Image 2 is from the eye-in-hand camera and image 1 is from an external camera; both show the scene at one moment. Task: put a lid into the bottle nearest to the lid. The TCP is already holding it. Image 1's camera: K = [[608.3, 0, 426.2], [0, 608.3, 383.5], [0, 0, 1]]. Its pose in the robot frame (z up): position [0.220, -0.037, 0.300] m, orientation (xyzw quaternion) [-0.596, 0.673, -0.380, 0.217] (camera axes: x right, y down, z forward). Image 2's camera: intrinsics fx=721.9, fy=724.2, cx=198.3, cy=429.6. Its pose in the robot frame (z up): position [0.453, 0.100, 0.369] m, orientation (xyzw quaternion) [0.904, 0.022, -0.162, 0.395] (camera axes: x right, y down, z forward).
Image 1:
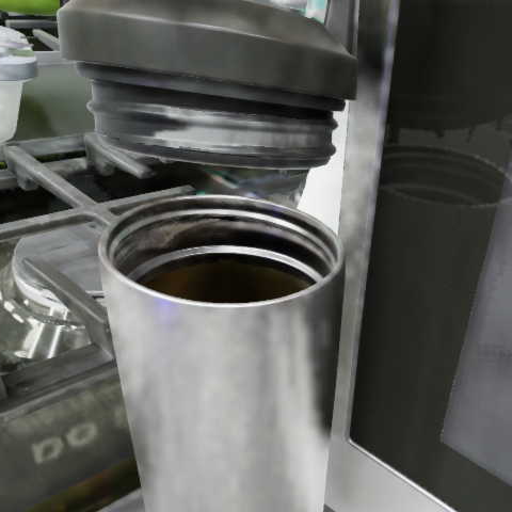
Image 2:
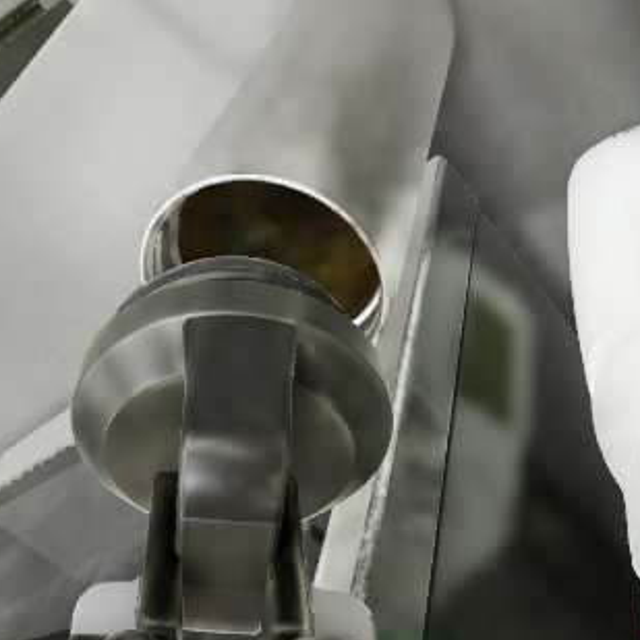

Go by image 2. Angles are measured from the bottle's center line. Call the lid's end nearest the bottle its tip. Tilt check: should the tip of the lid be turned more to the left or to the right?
right

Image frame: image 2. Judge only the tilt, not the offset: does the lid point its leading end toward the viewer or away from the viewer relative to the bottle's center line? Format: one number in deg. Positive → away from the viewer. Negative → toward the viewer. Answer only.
4.4

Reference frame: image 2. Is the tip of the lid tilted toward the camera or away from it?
away

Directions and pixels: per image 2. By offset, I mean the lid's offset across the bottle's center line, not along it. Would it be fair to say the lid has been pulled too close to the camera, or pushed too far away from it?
pulled
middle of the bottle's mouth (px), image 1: (227, 243)
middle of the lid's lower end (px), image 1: (220, 154)
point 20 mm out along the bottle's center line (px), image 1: (224, 181)
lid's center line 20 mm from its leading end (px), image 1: (219, 77)
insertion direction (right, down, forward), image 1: [-0.16, 0.77, 0.62]
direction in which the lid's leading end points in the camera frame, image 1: [-0.12, 0.91, 0.41]
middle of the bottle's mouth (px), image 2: (258, 294)
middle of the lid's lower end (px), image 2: (232, 354)
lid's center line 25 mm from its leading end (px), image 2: (229, 424)
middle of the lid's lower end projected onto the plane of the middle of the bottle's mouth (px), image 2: (259, 292)
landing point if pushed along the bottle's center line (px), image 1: (224, 242)
